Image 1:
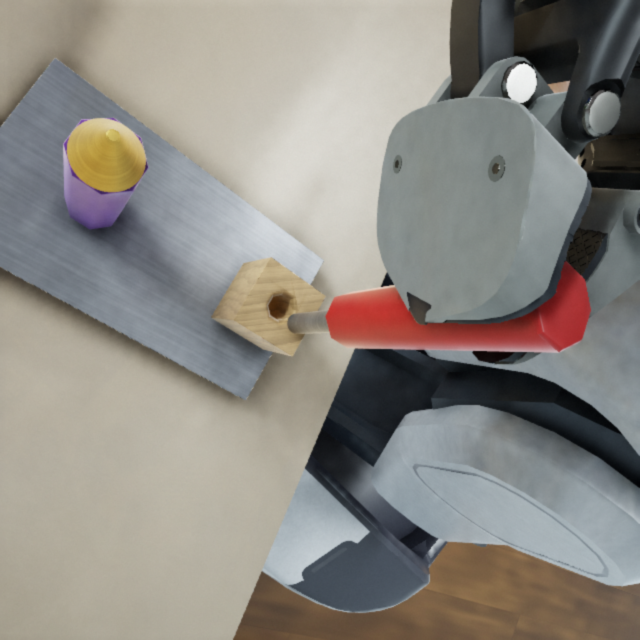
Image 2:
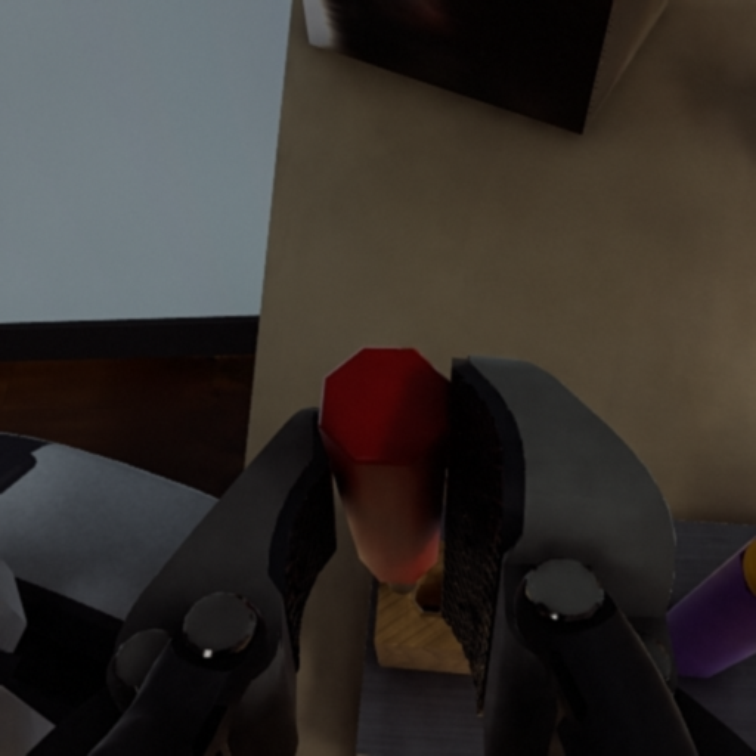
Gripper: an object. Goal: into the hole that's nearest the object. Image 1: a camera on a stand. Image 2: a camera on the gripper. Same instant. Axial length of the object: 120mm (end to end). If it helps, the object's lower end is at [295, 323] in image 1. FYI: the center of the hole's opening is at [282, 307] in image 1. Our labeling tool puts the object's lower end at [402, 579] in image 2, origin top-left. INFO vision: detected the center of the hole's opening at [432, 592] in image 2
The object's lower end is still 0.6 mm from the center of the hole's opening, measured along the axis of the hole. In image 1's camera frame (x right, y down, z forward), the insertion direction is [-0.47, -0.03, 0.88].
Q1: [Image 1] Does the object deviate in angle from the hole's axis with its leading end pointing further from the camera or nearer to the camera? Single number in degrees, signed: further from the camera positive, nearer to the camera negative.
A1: -2
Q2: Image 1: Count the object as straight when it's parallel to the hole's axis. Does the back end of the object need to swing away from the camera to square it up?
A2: No
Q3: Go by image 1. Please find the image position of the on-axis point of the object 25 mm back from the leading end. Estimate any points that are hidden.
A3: [326, 321]
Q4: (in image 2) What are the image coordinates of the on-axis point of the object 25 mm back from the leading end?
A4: [400, 559]
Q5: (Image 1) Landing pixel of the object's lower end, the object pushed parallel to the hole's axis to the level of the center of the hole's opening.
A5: [295, 323]
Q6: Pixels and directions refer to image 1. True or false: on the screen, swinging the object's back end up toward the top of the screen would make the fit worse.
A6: True
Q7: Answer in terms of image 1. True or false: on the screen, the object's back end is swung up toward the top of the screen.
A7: True
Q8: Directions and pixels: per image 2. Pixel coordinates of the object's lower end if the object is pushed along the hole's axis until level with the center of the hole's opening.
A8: [402, 580]
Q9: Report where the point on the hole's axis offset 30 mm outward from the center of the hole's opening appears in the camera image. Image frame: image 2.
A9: [433, 558]
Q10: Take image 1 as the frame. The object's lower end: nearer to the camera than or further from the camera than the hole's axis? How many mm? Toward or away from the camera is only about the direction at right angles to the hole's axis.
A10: 6.3 mm further
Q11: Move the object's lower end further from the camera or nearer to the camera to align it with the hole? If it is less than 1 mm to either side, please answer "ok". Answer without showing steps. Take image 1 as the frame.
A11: nearer
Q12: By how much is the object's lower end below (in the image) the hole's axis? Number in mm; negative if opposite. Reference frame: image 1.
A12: 6.3
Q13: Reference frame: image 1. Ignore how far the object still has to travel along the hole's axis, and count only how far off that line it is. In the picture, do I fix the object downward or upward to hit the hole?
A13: Fix it upward in the picture.
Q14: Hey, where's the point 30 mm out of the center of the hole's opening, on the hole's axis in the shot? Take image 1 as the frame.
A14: [315, 308]
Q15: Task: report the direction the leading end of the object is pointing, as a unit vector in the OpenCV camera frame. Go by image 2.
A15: [0.05, 0.45, 0.89]
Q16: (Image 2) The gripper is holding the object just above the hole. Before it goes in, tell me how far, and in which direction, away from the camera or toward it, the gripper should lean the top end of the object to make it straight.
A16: 5 degrees, away from the camera
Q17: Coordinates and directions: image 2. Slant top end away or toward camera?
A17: away
